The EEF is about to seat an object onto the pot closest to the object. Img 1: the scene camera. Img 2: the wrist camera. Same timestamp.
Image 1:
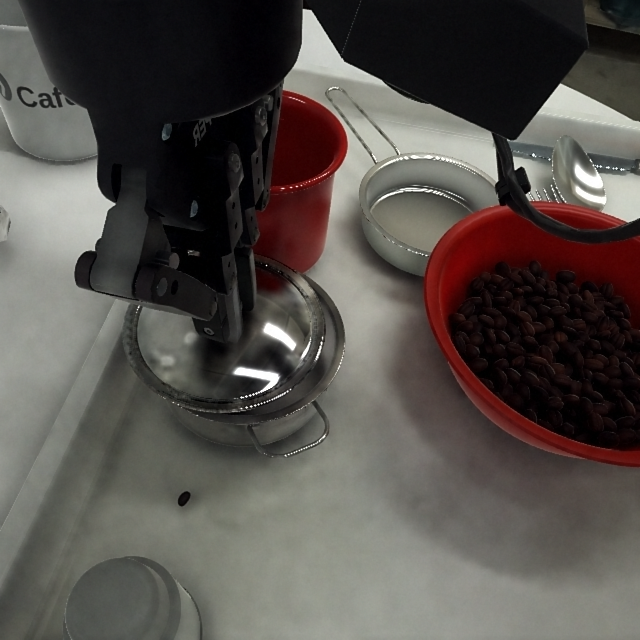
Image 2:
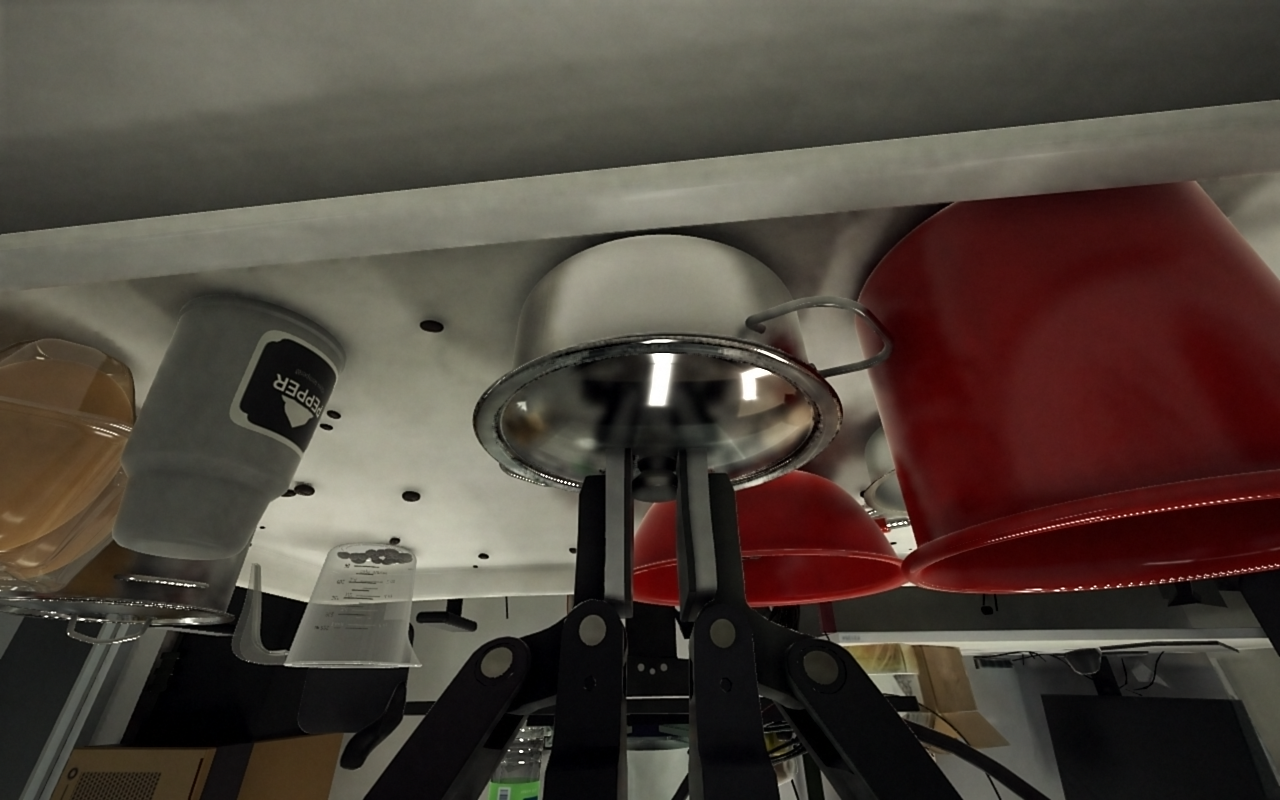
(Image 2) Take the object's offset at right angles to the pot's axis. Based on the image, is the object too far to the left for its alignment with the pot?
Yes
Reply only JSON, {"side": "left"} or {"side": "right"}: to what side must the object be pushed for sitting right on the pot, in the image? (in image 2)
{"side": "right"}
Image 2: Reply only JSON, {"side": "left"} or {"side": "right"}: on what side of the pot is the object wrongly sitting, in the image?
{"side": "left"}
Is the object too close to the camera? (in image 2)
Yes.
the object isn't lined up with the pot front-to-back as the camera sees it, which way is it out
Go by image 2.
forward, toward the camera
